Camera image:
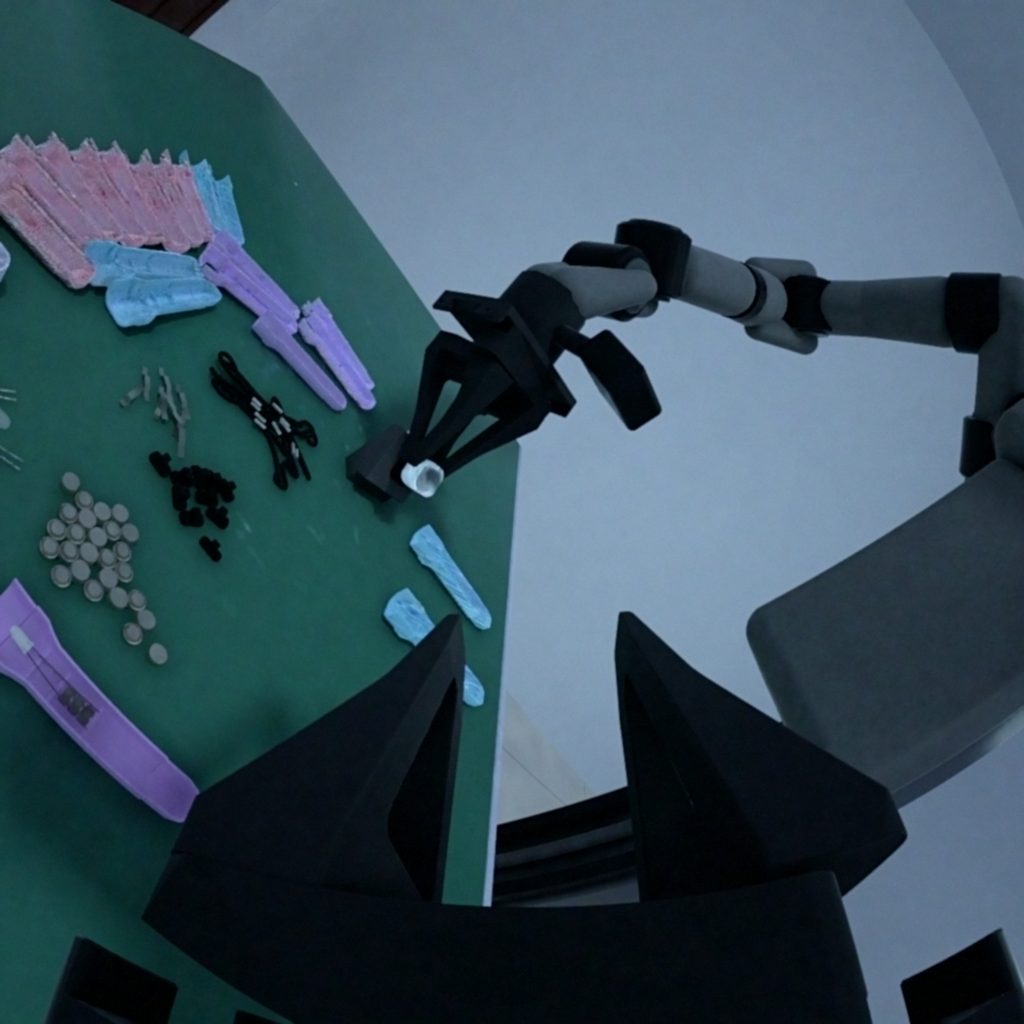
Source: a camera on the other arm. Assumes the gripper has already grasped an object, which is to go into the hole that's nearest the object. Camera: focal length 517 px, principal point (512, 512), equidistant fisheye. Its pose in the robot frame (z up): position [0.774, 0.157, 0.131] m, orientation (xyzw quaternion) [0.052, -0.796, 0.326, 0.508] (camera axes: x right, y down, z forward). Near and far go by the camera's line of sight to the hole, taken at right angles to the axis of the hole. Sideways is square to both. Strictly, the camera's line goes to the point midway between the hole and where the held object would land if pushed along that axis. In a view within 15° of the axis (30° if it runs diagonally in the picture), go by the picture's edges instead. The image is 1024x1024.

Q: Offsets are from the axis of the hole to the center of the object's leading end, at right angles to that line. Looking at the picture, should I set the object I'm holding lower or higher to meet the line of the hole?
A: lower
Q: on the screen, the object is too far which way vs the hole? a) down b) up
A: b
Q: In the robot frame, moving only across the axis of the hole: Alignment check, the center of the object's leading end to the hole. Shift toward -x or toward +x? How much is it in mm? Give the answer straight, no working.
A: 3 mm -x
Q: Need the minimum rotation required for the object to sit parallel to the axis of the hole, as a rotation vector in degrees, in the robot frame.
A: [-8, 0, 0]
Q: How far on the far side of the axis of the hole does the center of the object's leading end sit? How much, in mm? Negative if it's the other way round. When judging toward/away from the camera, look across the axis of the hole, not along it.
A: -3
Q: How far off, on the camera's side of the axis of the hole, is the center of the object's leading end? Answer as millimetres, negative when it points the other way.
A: 3
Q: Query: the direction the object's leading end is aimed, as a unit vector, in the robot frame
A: [0.00, -0.80, -0.60]
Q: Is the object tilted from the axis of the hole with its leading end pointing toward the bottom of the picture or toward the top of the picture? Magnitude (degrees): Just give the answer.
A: 8° down
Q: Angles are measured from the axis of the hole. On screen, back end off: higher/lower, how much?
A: Higher, 8°
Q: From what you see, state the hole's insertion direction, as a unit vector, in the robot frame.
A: [0.00, -0.87, -0.49]
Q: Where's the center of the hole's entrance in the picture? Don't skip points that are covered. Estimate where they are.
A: (405, 470)
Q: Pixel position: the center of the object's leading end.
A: (413, 471)
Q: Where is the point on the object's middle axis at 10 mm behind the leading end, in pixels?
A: (422, 476)
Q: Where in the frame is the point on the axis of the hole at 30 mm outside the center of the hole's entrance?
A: (429, 490)
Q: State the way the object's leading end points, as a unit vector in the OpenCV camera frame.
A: [-0.71, -0.34, 0.62]
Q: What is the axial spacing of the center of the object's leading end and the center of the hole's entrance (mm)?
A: 11
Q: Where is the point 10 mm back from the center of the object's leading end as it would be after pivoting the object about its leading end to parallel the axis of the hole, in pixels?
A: (421, 478)
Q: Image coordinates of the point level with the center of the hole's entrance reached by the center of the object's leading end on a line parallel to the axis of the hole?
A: (404, 464)
